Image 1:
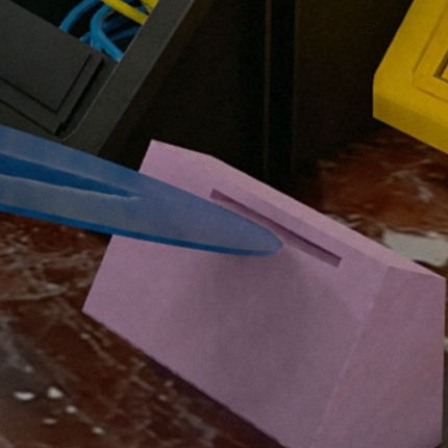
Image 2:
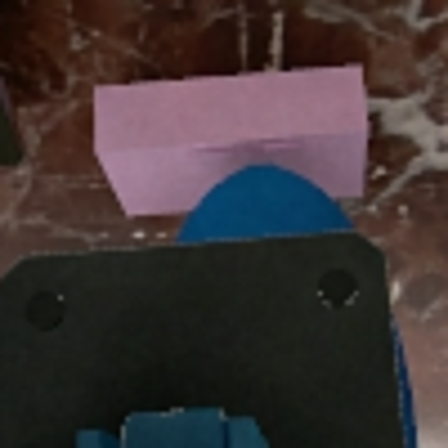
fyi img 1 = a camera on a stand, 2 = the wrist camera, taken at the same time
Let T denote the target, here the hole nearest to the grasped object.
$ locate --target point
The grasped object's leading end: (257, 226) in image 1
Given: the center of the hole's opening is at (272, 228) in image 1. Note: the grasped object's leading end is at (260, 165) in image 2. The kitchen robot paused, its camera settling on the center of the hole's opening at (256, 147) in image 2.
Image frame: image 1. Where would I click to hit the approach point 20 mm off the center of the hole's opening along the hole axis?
(200, 211)
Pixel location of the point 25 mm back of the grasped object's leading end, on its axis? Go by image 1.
(163, 203)
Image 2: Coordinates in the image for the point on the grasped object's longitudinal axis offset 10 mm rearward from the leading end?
(262, 201)
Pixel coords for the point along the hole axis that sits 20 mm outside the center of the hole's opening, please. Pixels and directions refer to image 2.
(262, 220)
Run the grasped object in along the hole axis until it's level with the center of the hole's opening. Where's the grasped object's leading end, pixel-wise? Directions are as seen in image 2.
(258, 148)
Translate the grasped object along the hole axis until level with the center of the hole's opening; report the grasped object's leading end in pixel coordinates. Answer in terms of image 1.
(273, 230)
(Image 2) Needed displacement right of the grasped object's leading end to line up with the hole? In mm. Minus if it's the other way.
-0.6
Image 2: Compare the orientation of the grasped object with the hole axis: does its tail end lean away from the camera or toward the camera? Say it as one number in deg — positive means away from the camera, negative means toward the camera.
-0.4
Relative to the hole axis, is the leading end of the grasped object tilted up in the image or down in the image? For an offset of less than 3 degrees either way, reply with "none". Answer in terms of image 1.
none
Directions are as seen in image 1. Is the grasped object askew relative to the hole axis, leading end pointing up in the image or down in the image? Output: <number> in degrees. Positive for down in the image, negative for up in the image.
0.5
